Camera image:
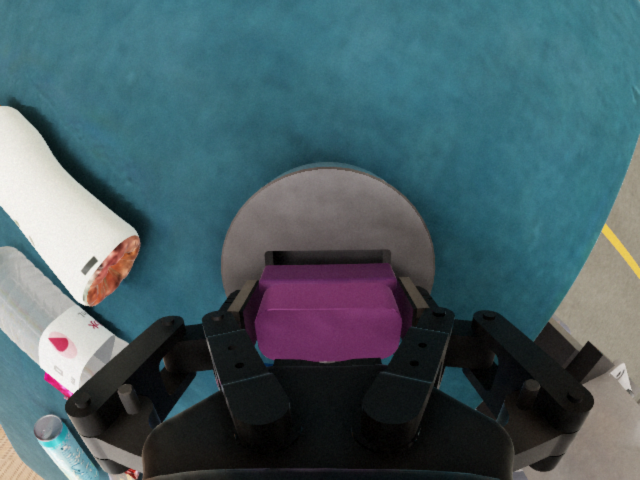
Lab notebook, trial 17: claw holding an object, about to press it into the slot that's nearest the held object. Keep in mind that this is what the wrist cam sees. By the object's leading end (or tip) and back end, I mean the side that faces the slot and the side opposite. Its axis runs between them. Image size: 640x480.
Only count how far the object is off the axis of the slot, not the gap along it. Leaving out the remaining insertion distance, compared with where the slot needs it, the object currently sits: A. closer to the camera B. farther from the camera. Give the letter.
B
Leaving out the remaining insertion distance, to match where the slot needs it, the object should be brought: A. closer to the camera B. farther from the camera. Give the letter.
A
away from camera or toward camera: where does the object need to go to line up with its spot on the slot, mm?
toward camera, 5.9 mm
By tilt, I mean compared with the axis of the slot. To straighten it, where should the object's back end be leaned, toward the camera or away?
It should be leaned toward the camera.
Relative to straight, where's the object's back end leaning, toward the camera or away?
It's leaning away from the camera.
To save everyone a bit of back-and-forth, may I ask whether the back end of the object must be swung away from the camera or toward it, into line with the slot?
Toward
